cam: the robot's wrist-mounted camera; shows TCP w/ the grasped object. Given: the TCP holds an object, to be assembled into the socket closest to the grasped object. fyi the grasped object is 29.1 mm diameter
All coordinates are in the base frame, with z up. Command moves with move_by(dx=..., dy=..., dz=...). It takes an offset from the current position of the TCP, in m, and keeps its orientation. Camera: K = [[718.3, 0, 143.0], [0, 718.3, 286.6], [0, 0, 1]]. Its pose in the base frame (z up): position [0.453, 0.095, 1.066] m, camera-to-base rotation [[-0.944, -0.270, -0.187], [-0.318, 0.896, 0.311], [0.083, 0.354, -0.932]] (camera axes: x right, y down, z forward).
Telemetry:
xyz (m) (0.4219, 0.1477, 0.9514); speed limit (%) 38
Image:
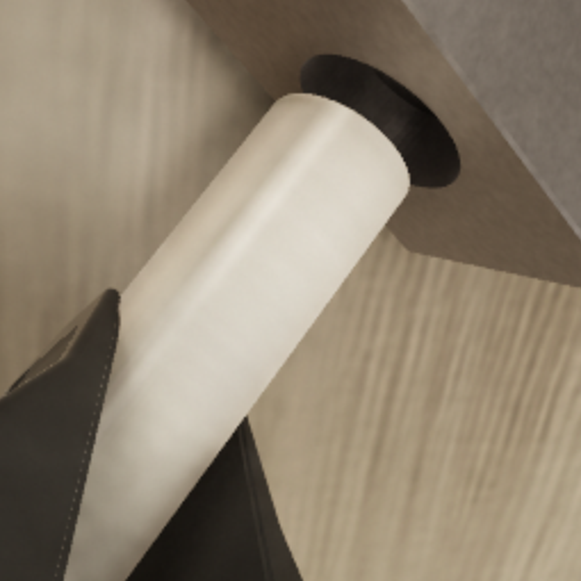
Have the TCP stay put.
move_by(dx=0.0000, dy=0.0000, dz=0.0000)
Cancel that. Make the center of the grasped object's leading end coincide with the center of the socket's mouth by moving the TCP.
move_by(dx=-0.0023, dy=-0.0067, dz=0.0057)
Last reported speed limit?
38%
